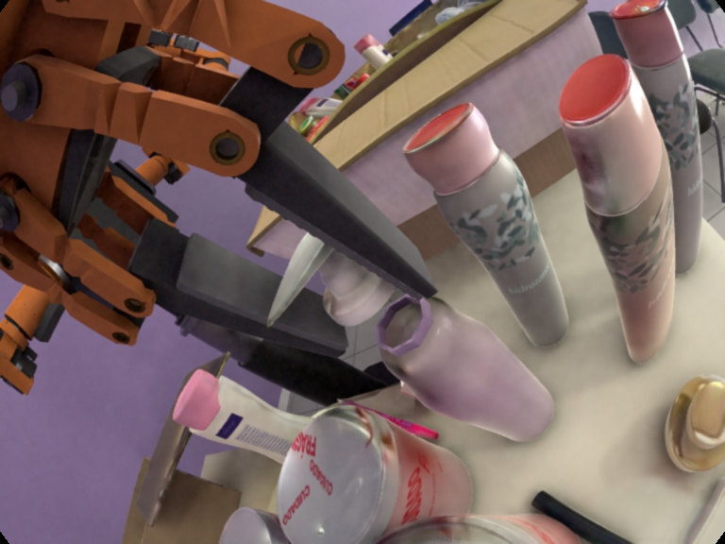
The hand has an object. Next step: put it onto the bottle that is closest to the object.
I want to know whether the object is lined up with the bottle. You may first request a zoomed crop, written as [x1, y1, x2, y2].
[270, 190, 480, 400]
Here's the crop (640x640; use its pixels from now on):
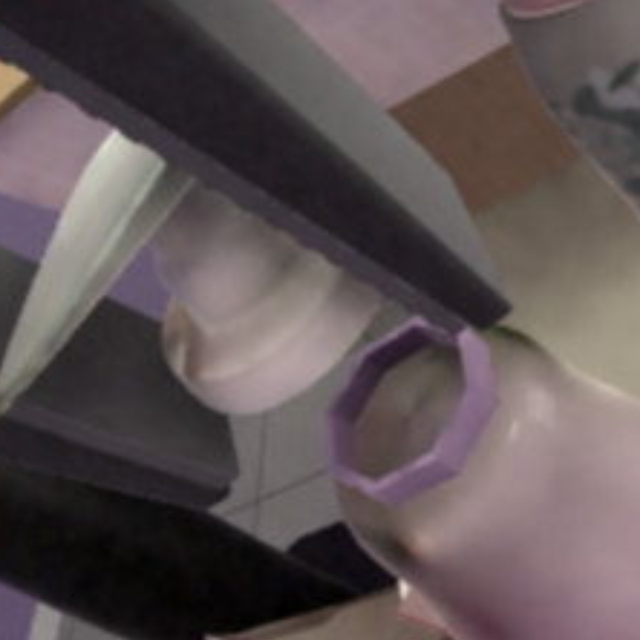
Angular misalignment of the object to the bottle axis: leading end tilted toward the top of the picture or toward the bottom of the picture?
down
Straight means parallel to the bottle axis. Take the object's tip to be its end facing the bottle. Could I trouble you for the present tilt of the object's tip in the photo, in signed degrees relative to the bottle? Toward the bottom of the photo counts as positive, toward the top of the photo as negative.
+3°
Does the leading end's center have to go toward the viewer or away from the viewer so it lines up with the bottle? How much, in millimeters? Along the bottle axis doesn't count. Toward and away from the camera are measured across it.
away, 0.2 mm
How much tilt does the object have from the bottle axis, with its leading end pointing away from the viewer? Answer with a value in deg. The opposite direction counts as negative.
+1
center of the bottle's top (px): (394, 399)
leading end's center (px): (292, 305)
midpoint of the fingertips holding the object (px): (313, 342)
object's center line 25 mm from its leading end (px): (140, 174)
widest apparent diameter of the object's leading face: 261 px
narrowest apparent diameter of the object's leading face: 139 px
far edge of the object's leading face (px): (242, 269)
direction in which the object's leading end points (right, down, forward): [0.65, 0.59, 0.48]
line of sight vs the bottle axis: 51°
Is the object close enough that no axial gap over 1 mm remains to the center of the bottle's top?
no
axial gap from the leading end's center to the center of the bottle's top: 21.2 mm
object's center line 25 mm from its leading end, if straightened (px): (131, 183)
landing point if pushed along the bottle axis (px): (403, 390)
